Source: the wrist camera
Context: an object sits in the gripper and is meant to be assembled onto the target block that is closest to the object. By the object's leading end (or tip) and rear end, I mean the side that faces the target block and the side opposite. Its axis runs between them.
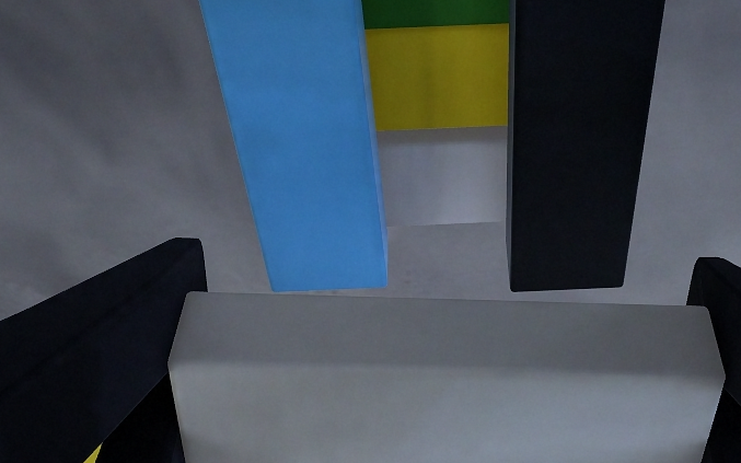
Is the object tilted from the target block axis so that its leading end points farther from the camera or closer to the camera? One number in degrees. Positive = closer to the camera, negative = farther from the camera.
-10.1

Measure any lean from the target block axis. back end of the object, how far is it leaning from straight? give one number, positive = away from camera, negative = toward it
-10.1°

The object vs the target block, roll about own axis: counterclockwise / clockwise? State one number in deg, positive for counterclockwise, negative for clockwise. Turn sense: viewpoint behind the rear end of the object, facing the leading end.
-3.8

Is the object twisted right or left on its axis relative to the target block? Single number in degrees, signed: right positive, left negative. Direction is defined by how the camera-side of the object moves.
3.8

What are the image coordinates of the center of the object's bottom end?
(448, 355)

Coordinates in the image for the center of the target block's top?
(439, 81)

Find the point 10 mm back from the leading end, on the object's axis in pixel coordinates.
(448, 428)

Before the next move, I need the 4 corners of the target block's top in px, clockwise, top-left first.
(363, 29), (510, 25), (508, 129), (374, 133)

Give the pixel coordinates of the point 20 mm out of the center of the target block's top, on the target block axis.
(444, 196)

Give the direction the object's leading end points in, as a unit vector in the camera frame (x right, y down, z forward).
[-0.03, -0.66, 0.75]

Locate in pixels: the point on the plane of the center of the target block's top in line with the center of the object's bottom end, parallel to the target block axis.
(437, 83)

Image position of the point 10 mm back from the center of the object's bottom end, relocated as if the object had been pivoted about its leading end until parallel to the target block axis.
(451, 439)
